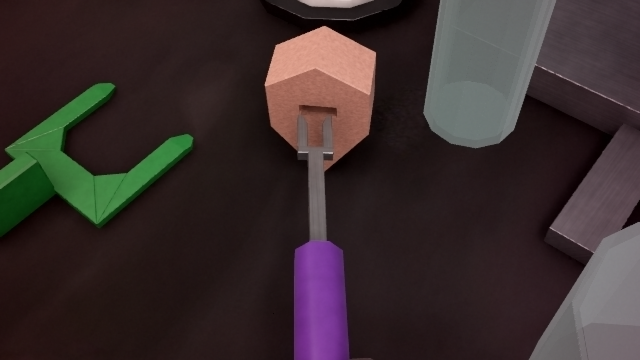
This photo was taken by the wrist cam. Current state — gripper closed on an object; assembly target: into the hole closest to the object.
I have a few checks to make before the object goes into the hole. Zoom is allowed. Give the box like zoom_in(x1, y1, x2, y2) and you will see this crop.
zoom_in(200, 60, 390, 250)
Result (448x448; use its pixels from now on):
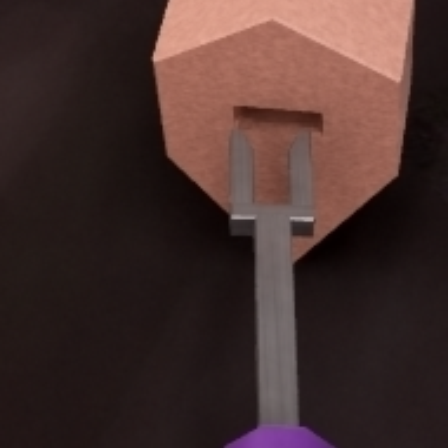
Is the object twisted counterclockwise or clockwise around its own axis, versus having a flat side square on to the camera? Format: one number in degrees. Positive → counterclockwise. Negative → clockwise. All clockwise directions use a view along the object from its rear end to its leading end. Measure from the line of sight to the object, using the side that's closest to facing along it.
-5
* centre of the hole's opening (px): (278, 121)
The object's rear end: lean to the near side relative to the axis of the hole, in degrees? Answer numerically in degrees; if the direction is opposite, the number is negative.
+8
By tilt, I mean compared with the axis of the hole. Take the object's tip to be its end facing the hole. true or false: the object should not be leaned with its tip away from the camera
true
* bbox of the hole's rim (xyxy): [232, 105, 323, 137]
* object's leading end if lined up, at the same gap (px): (271, 151)
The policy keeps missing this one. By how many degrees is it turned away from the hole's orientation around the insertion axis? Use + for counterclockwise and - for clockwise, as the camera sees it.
-6°
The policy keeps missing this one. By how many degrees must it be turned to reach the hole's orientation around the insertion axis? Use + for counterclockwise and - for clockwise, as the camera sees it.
6°
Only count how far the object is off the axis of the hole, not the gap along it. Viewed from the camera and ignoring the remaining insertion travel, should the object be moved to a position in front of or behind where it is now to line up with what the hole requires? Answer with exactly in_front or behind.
behind
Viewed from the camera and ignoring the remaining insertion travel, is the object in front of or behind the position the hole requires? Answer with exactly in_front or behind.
in_front
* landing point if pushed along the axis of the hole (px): (276, 107)
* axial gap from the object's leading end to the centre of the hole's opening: 7 mm
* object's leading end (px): (269, 138)
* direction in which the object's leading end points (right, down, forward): [-0.03, -0.73, 0.68]
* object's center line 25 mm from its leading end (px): (272, 240)
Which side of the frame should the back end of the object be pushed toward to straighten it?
Left
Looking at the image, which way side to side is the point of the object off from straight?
Left
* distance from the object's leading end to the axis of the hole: 4 mm
